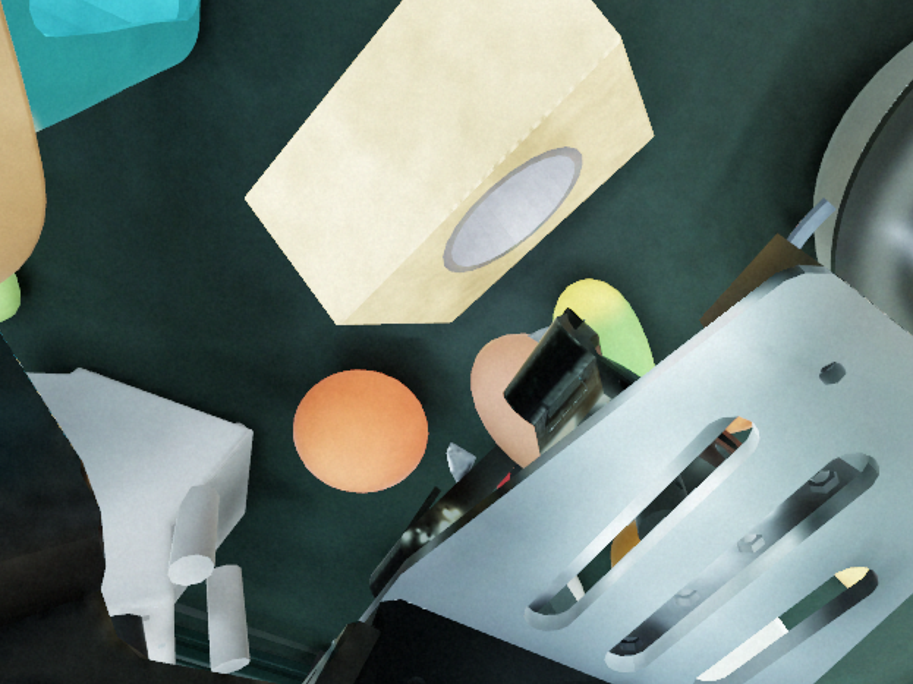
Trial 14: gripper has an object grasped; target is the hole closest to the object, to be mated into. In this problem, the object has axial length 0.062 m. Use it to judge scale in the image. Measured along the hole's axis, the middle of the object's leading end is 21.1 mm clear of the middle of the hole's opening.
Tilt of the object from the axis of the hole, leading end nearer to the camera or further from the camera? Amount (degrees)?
further, 3 deg

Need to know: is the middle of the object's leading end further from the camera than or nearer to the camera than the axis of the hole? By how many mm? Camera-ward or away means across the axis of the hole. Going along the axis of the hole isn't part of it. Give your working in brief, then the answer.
Leading end at [482, 350], hole at [514, 215]
Gap along the axis ≈ 21.1 mm
Pushed straight in, it lands at [444, 299]
Its miss has a component of 24.3 px further from the camera
Scale that way ≈ 1.15 px/mm
Offset = 24.3 / 1.15 = 21.1 mm
Final answer: further, 21.1 mm

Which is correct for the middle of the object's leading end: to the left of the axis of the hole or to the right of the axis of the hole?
left

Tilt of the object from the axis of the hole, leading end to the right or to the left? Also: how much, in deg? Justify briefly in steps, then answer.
Leading end at [482, 350]
10 mm back along its center line: [505, 369]
If it were straight, that would be at [500, 374]
The difference has a component of 6.4 px to the right
At about 3.06 px/mm, that's 6.4 / 3.06 = 2.1 mm
Its back end leans asin(2.1 / 10) = 12° that way, so its leading end points to the left
Final answer: left, 12 deg

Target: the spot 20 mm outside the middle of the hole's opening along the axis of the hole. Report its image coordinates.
[555, 269]
